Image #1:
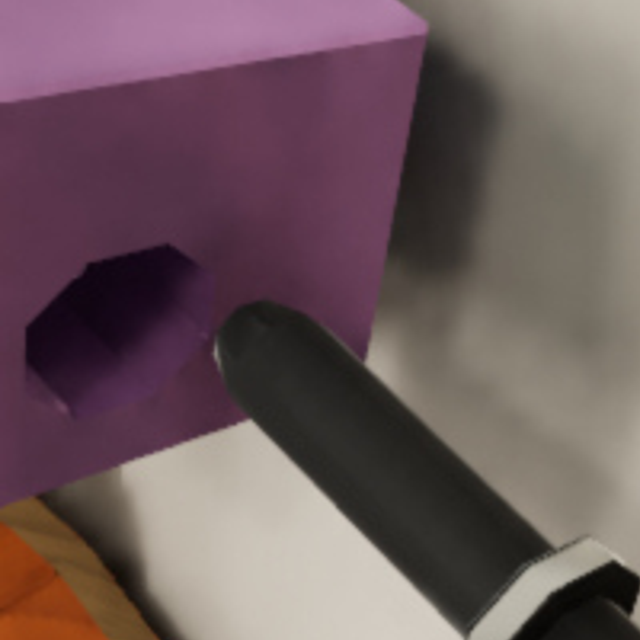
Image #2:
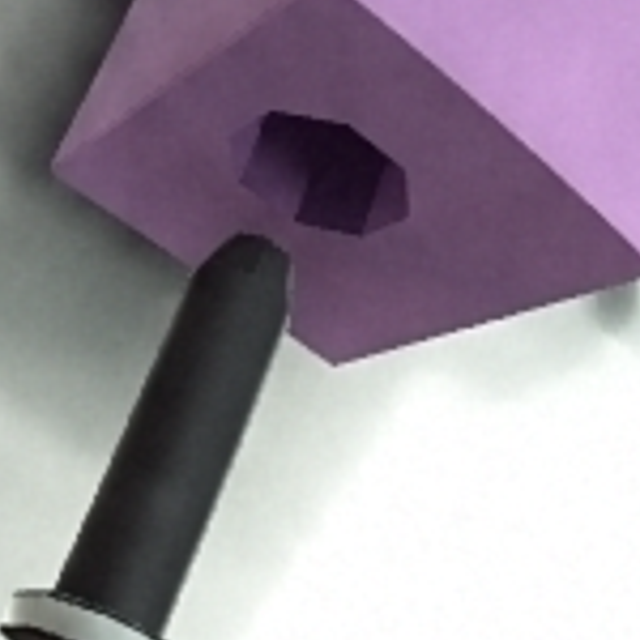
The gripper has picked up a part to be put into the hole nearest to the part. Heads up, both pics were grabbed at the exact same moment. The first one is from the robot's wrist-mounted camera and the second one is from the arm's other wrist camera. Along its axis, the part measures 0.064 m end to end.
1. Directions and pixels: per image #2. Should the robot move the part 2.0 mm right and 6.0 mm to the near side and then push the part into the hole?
Yes. It's already straight, so go ahead.

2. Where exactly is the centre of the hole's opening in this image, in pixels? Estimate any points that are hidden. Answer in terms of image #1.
[122, 333]

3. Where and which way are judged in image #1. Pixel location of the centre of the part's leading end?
[246, 328]

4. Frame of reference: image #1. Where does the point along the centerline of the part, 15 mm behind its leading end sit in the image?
[385, 467]

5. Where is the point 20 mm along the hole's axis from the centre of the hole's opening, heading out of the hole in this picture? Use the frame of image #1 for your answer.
[309, 525]

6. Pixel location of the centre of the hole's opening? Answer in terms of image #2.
[319, 176]

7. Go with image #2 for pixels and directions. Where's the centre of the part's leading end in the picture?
[259, 251]

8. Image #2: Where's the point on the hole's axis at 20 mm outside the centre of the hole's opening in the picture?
[220, 432]

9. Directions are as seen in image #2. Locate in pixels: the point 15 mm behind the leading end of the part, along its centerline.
[184, 434]

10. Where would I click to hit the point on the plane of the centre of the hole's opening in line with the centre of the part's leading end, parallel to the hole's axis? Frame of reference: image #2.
[276, 209]

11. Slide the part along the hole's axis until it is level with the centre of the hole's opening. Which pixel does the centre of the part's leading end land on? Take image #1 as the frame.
[213, 296]
